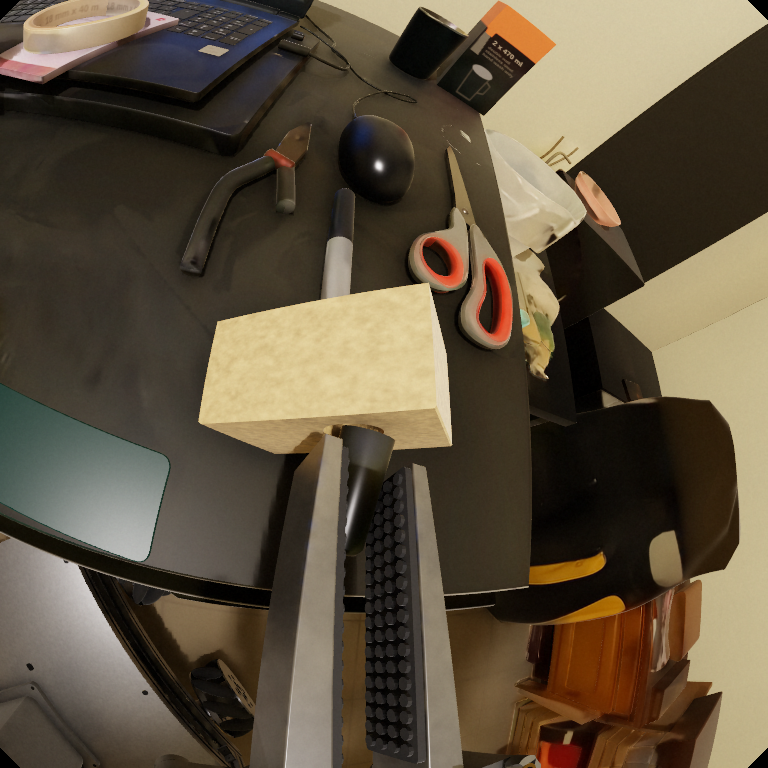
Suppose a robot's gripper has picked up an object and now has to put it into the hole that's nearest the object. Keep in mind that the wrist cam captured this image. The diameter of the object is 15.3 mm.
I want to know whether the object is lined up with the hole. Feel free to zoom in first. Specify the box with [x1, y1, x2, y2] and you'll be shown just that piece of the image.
[290, 330, 470, 510]
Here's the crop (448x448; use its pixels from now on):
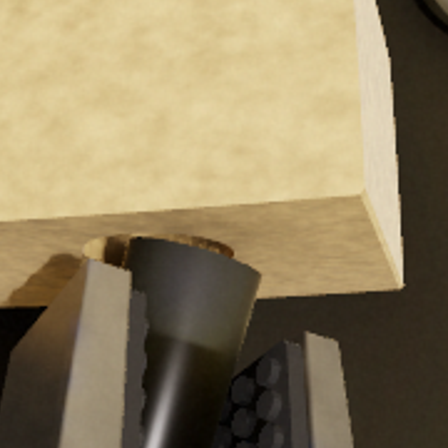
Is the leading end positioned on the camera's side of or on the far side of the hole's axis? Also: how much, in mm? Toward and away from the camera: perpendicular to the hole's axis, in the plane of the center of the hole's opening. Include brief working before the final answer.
Leading end at [195, 258], hole at [158, 253]
Gap along the axis ≈ 2.1 mm
Pushed straight in, it lands at [195, 240]
Its miss has a component of 13.5 px towards the camera
Scale that way ≈ 2.17 px/mm
Offset = 13.5 / 2.17 = 6.2 mm
=> Camera's side, 6.2 mm
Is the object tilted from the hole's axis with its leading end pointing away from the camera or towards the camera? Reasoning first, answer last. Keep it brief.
If it were straight, the object would be seen about 76° from end-on
It's seen about 81° from end-on
Its rear end leans 81 - 76 = 5° away from the camera, so its leading end points towards the camera
=> Towards
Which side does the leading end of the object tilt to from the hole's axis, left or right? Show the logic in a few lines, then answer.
Leading end at [195, 258]
20 mm back along its center line: [147, 432]
If it were straight, that would be at [193, 438]
The difference has a component of 46.4 px left
At about 9.3 px/mm, that's 46.4 / 9.3 = 5.0 mm
Its rear end leans asin(5.0 / 20) = 14° that way, so its leading end points right
=> Right
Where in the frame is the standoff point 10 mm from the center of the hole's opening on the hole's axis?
[156, 336]
